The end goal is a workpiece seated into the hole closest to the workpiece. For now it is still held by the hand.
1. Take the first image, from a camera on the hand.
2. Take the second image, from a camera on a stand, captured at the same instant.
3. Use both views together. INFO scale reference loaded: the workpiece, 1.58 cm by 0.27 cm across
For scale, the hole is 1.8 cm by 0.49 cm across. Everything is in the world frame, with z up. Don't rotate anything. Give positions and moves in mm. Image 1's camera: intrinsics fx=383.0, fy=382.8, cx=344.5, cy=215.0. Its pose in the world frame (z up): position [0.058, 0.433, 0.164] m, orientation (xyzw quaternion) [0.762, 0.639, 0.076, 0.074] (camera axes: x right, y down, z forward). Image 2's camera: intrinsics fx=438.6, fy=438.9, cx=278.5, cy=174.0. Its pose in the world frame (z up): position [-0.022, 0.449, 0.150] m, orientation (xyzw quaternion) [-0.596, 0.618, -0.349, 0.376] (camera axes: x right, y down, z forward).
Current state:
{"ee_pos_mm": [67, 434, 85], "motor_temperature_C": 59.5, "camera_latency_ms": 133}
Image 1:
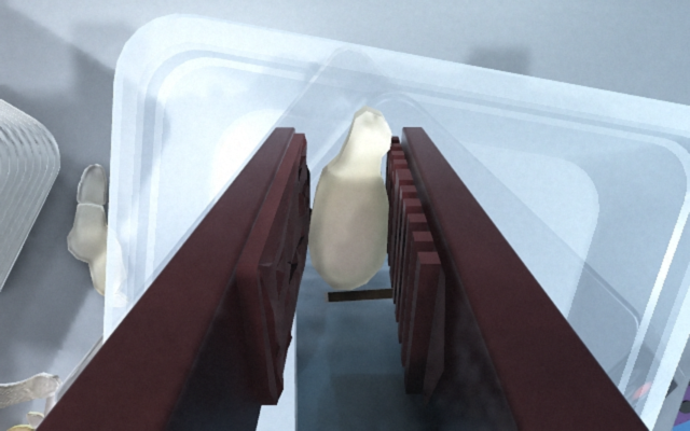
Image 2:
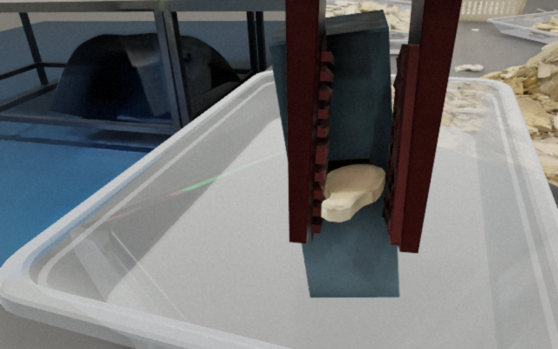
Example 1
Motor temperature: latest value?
59.5 C
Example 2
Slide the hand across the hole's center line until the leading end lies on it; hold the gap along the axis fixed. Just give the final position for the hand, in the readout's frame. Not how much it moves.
[68, 439, 84]
